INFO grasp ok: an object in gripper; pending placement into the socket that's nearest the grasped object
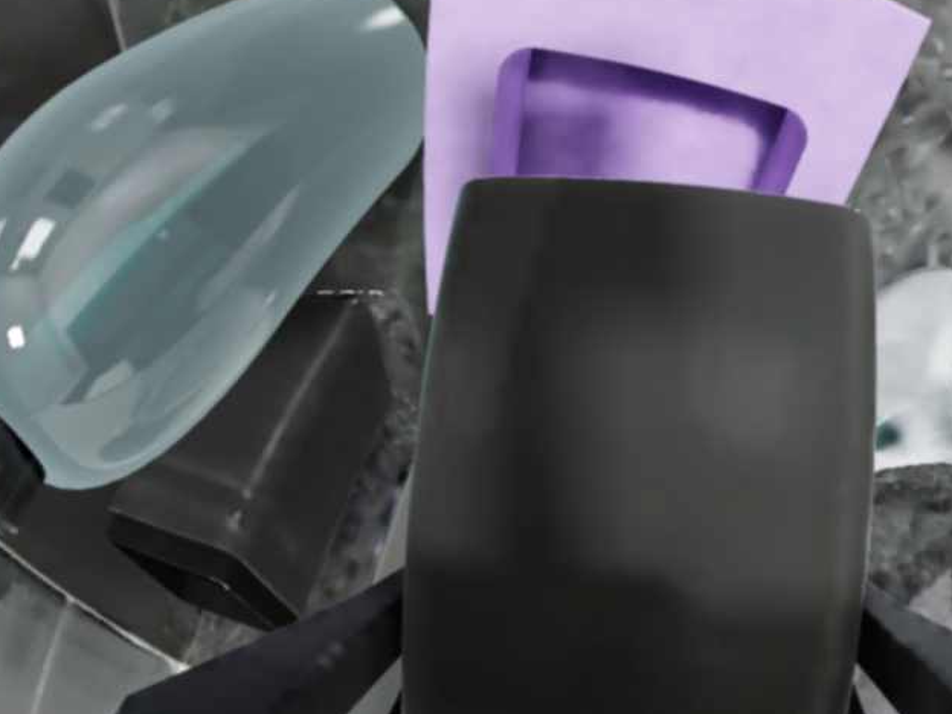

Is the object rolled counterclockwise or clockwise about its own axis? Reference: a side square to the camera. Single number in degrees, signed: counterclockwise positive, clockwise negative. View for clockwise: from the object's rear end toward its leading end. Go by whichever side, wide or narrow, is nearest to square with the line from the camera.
0
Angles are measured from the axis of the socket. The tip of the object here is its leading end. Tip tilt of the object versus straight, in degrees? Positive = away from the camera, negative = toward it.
-32°
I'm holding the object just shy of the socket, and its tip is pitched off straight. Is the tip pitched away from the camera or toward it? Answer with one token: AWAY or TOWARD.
TOWARD
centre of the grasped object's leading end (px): (660, 266)
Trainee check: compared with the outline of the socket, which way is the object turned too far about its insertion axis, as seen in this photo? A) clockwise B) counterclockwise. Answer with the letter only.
B
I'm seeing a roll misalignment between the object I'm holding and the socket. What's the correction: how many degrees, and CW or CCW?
10° CW
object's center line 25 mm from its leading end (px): (650, 387)
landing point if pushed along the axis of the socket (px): (667, 208)
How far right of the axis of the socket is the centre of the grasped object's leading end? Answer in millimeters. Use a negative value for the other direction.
9
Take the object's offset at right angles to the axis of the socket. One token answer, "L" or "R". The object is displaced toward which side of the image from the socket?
R
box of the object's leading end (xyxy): [448, 174, 885, 330]
